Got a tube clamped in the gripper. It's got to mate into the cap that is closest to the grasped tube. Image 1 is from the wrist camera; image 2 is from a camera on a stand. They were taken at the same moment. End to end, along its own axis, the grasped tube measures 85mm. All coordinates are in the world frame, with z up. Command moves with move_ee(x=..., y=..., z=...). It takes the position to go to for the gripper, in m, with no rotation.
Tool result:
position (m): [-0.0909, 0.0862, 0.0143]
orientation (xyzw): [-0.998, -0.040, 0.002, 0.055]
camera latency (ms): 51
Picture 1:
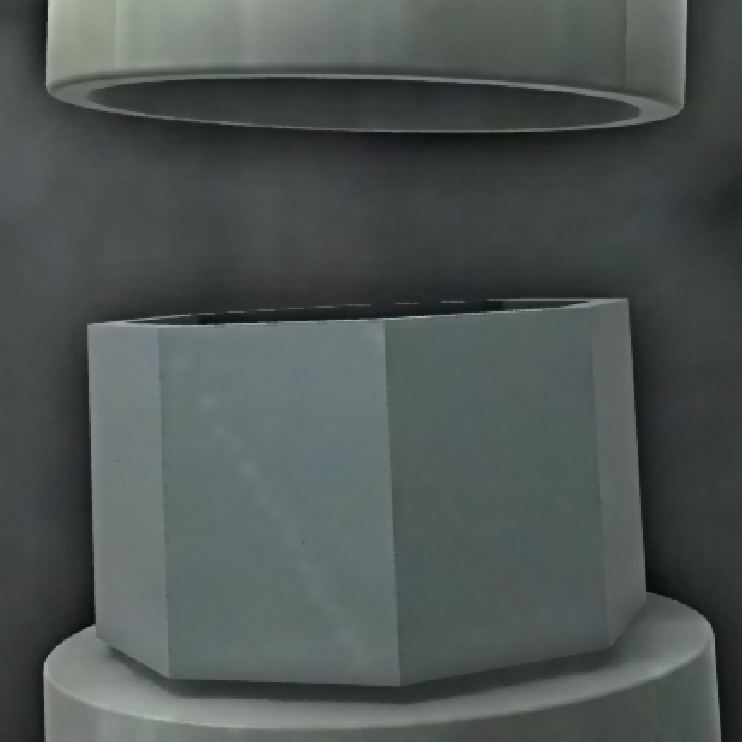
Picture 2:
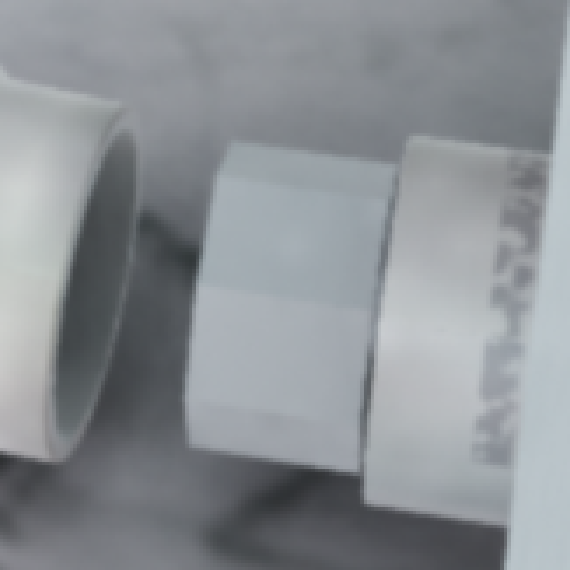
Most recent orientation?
[-0.998, -0.040, 0.002, 0.055]
